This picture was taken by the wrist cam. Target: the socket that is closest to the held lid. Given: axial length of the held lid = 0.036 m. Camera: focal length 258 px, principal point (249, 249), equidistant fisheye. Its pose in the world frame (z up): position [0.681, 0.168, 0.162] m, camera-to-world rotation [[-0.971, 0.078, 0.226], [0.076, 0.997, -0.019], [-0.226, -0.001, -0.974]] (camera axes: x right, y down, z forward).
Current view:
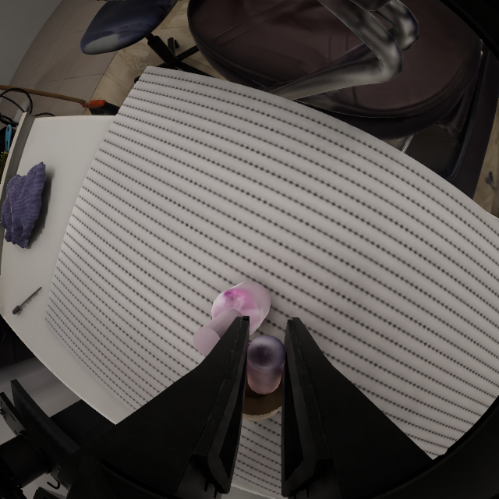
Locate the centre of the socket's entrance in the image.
(255, 377)
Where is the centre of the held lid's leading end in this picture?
(263, 379)
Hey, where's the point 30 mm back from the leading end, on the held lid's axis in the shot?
(266, 357)
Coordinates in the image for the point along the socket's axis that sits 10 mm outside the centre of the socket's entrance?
(255, 372)
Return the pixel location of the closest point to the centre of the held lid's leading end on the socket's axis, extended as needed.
(255, 377)
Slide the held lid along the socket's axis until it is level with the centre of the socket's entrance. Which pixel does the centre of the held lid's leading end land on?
(263, 379)
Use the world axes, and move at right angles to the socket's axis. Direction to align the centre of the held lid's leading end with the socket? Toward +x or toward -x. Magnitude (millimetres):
+x, 4 mm
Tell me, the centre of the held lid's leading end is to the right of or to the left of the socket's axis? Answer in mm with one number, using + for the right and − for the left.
4
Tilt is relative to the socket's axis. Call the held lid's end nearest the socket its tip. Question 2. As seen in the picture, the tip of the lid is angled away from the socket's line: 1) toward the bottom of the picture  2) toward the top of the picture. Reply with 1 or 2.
1
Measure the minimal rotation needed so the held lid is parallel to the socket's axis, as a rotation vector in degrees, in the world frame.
[-2, 0, -1]
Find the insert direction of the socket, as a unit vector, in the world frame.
[0.21, 0.66, -0.72]
